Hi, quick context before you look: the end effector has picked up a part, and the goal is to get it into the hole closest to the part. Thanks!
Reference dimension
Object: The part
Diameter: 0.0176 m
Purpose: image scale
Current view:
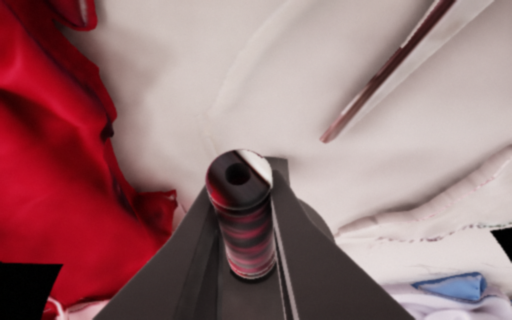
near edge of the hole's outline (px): (257, 283)
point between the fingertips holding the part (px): (244, 189)

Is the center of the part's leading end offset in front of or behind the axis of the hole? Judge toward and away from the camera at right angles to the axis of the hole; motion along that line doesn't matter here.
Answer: in front
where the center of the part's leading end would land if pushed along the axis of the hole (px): (255, 271)
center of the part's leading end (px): (252, 255)
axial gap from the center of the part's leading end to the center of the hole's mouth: 14.9 mm
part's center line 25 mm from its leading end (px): (246, 224)
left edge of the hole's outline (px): (226, 263)

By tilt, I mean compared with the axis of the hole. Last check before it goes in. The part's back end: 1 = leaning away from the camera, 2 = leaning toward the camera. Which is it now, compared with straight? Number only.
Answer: 2

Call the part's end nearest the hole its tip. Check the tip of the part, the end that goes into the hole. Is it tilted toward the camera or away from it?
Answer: Away from it
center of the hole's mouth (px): (252, 258)
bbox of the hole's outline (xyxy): [226, 235, 278, 284]
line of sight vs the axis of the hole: 24°
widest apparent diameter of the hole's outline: 52 px
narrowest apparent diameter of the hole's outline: 48 px
